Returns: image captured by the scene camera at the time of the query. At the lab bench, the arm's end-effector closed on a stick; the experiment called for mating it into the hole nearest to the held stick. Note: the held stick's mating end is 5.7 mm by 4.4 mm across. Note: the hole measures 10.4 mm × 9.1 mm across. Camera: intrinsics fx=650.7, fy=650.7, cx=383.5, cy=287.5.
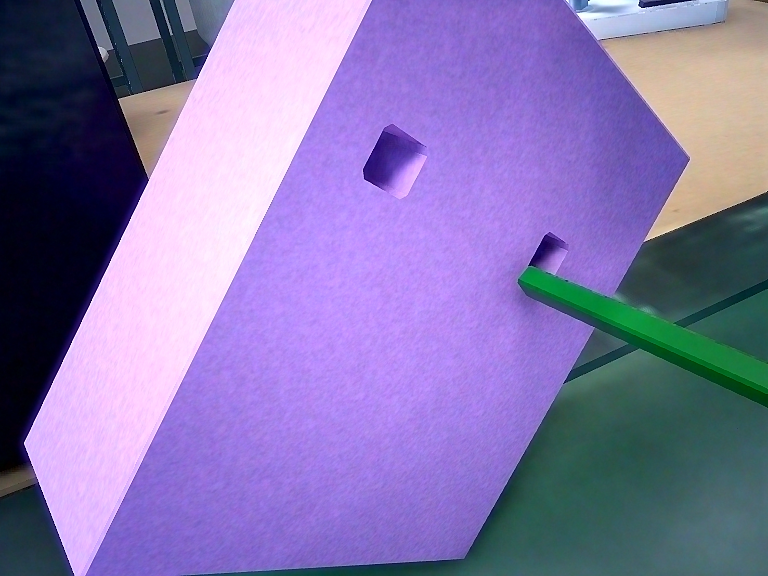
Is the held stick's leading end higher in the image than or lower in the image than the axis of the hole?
Lower
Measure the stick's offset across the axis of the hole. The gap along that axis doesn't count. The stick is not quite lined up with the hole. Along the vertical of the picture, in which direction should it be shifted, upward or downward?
Upward
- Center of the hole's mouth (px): (548,257)
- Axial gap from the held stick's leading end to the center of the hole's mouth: 3.0 mm
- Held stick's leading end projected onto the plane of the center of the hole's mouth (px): (517,275)
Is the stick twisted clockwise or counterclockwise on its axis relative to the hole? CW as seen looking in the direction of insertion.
Clockwise
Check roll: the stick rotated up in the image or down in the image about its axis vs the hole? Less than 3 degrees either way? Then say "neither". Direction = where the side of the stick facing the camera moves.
Up
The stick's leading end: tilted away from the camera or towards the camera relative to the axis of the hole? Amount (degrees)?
Away, 8 degrees
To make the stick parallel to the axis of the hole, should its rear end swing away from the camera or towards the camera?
Away
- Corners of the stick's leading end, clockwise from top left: (529,263), (541,280), (527,297), (515,280)
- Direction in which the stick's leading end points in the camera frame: [-0.53, -0.31, 0.79]
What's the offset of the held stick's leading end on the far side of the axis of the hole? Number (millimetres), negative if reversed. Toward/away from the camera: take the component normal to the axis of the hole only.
-7.1
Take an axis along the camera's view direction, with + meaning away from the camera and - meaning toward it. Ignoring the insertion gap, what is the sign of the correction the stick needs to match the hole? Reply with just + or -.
+
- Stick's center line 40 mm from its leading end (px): (718,363)
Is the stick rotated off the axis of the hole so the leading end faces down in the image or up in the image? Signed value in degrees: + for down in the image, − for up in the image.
3
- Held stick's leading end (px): (528,280)
